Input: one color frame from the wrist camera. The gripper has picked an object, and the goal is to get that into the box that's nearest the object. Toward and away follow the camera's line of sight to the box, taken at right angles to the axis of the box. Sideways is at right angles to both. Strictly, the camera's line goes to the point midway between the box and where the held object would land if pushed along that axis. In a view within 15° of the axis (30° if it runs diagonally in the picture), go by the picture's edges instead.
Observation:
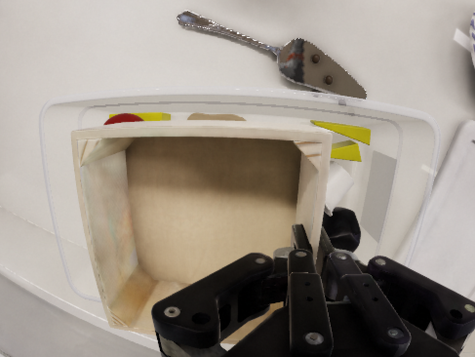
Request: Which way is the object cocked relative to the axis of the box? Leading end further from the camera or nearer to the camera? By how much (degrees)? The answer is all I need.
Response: further, 1 degree
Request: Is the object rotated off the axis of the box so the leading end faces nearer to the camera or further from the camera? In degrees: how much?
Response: further, 1 degree
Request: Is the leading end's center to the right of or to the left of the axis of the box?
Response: left
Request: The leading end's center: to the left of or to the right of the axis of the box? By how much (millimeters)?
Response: left, 9.6 mm
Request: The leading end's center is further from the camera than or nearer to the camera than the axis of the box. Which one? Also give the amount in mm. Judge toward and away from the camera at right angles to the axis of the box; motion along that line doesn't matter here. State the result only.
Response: nearer, 9.4 mm
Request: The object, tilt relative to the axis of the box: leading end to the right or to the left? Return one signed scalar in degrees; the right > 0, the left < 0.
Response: -1
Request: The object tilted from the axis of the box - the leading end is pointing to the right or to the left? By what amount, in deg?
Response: left, 1 degree
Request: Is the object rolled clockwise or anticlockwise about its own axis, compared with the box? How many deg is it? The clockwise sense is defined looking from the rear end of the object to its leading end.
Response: anticlockwise, 1 degree
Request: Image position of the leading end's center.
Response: [211, 212]
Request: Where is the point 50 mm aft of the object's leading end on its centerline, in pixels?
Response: [197, 244]
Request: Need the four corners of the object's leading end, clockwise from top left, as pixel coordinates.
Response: [122, 122], [310, 125], [291, 290], [139, 279]
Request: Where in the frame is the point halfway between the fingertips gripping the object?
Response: [304, 239]
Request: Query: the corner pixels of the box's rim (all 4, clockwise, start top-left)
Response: [42, 106], [438, 123], [382, 323], [75, 292]
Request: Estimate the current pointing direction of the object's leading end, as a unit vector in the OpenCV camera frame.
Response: [0.04, -0.38, 0.92]
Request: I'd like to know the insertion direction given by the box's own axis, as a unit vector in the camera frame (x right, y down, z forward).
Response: [0.07, -0.38, 0.92]
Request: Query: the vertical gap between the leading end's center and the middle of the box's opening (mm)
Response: 7.1 mm
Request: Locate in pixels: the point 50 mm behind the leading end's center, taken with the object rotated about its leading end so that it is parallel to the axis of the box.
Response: [195, 245]
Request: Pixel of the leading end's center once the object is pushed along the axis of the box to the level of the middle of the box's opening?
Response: [212, 209]
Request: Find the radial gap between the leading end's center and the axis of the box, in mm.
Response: 13.4 mm
